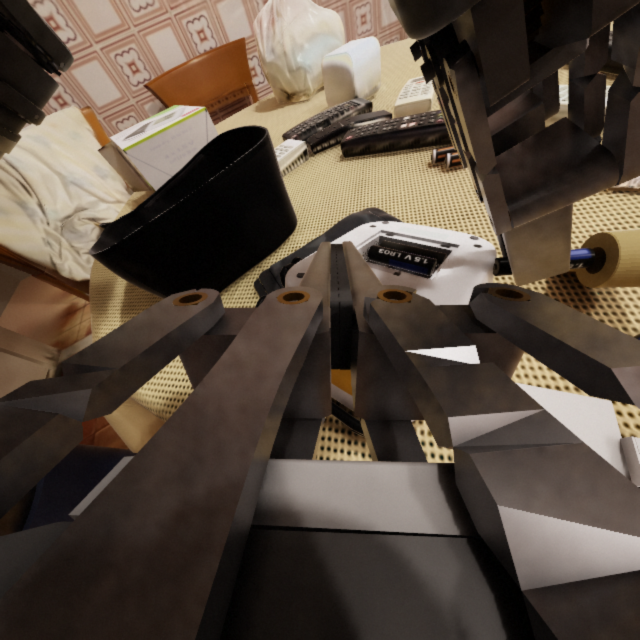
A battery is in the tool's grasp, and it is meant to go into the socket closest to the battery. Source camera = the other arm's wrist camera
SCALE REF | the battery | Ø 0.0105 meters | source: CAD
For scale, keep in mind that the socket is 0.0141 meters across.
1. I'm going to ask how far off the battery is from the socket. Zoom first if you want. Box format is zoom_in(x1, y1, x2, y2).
zoom_in(530, 210, 630, 310)
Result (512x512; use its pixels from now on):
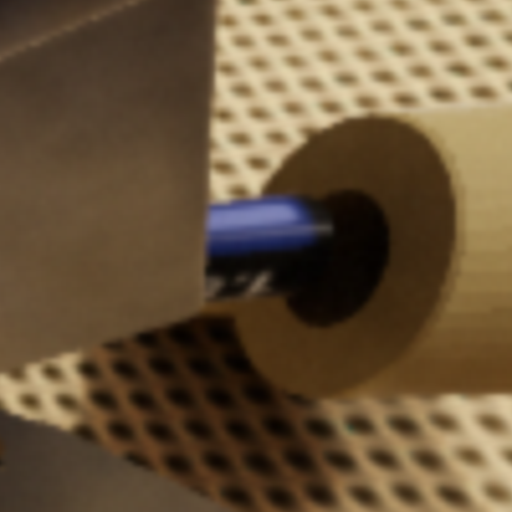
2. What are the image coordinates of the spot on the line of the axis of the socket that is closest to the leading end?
(281, 261)
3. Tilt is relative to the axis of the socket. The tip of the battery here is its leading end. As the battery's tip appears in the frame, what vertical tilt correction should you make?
Tip tilted down
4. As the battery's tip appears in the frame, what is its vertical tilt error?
Tip tilted up
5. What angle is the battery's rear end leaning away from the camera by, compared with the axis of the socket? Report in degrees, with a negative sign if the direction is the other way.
-5
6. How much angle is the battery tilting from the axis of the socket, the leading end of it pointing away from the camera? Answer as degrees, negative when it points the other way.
5
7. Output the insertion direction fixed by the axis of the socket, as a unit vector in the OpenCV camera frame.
[0.95, 0.01, -0.31]
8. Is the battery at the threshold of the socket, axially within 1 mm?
No
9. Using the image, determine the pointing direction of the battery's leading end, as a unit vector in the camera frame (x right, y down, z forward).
[0.97, -0.06, -0.24]
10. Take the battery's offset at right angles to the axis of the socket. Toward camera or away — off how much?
1.7 mm toward the camera.
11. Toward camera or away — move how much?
1.7 mm away from the camera.
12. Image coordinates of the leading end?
(296, 244)
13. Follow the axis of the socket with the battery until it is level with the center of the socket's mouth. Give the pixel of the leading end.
(347, 241)
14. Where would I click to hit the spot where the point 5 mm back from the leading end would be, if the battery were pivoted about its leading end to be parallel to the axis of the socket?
(235, 247)
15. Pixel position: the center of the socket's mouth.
(332, 259)
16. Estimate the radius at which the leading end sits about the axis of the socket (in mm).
2.4 mm
